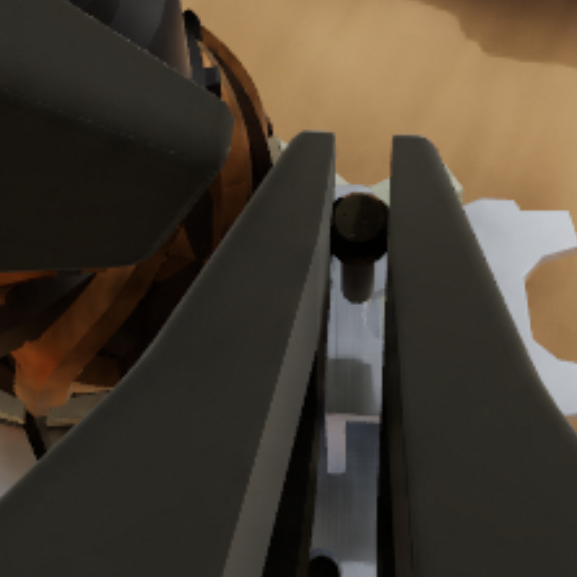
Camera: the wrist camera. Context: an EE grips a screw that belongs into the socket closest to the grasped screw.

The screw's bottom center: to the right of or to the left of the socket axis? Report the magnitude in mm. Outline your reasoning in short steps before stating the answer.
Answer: Bottom at (357, 290), socket at (389, 313)
Gap along the axis ≈ 7.7 mm
Pushed straight in, it lands at (358, 332)
Its miss has a component of 30.8 px to the left
Scale that way ≈ 11.54 px/mm
Offset = 30.8 / 11.54 = 2.7 mm
So: left, 2.7 mm

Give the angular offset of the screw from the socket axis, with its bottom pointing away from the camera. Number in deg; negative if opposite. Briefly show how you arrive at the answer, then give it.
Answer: Bottom at (357, 290)
10 mm back along its center line: (359, 216)
If it were straight, that would be at (356, 229)
The difference has a component of 12.7 px further from the camera
At about 12.97 px/mm, that's 12.7 / 12.97 = 1.0 mm
Its top leans asin(1.0 / 10) = 6° that way, so its bottom points nearer to the camera
So: -6

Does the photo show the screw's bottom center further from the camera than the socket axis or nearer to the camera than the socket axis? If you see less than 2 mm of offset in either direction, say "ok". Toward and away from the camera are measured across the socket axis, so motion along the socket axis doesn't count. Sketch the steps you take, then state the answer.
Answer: Bottom at (357, 290), socket at (389, 313)
Gap along the axis ≈ 7.7 mm
Pushed straight in, it lands at (358, 332)
Its miss has a component of 19.2 px nearer to the camera
Scale that way ≈ 12.45 px/mm
Offset = 19.2 / 12.45 = 1.5 mm
So: ok

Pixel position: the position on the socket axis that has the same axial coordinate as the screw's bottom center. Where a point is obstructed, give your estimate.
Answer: (389, 270)

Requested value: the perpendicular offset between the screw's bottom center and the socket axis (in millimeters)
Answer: 3.1 mm
